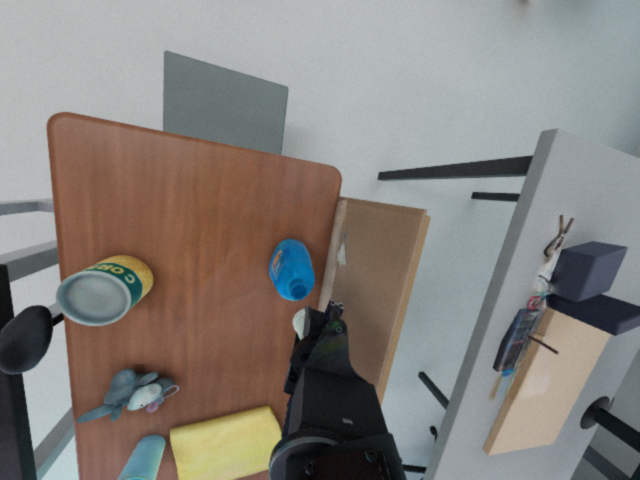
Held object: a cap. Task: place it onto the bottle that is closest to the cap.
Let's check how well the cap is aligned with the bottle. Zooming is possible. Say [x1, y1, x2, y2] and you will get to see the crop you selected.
[250, 230, 350, 330]
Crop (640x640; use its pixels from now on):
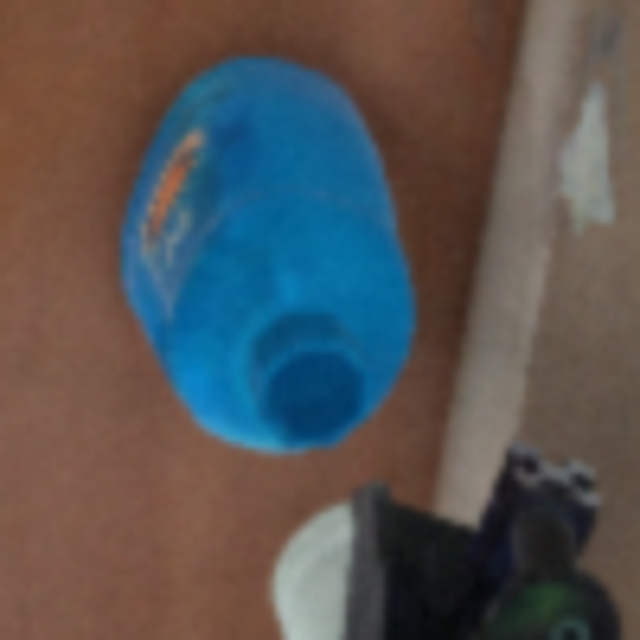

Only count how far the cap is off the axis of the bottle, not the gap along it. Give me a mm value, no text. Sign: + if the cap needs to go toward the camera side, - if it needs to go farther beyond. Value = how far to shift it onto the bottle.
13

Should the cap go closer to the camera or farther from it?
Closer

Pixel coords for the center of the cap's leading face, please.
[357, 570]

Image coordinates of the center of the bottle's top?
[315, 394]

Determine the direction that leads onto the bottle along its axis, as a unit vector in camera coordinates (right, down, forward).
[-0.25, -0.24, 0.94]

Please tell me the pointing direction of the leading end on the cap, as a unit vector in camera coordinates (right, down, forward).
[-0.28, -0.30, 0.91]

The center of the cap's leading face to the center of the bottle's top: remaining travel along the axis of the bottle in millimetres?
31 mm

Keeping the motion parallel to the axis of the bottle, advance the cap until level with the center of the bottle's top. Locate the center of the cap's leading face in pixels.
[323, 466]
